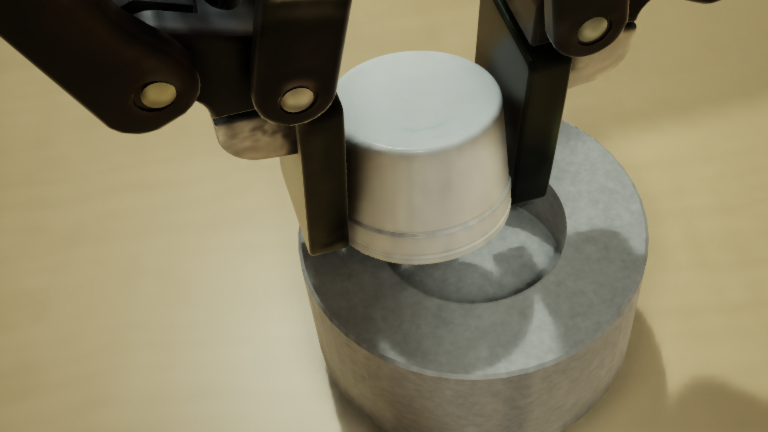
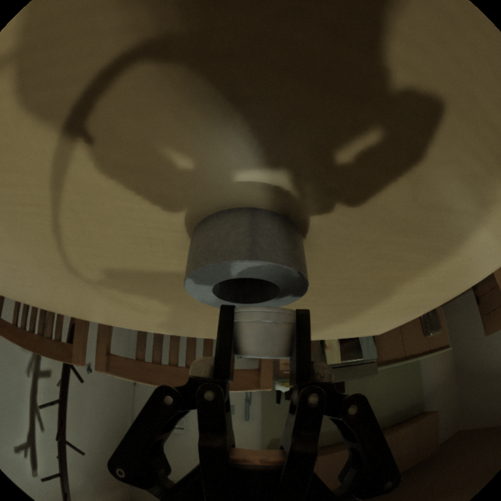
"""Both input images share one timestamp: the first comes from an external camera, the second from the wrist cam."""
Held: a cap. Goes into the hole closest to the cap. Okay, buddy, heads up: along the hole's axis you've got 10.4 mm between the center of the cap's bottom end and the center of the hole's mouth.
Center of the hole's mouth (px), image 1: (470,223)
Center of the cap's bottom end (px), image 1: (419,202)
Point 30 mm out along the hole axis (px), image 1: (469,114)
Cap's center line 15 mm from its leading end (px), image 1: (415,135)
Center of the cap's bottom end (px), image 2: (264,311)
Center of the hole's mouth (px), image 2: (246,292)
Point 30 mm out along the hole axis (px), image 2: (245,349)
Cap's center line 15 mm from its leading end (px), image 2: (263,340)
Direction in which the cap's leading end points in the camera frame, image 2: [0.06, -0.92, 0.39]
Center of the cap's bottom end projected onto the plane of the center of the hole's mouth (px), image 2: (264,292)
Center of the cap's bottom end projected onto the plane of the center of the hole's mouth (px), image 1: (422,236)
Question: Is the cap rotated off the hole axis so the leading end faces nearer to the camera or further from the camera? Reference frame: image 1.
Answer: Nearer
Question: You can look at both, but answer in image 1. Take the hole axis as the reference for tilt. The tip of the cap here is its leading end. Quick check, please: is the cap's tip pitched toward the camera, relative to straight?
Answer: Yes
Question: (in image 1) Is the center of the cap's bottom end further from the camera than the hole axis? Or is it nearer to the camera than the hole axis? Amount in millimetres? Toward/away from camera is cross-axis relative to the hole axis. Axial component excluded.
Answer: 2.6 mm nearer
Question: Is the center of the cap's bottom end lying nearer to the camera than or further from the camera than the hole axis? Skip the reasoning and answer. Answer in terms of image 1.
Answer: Nearer
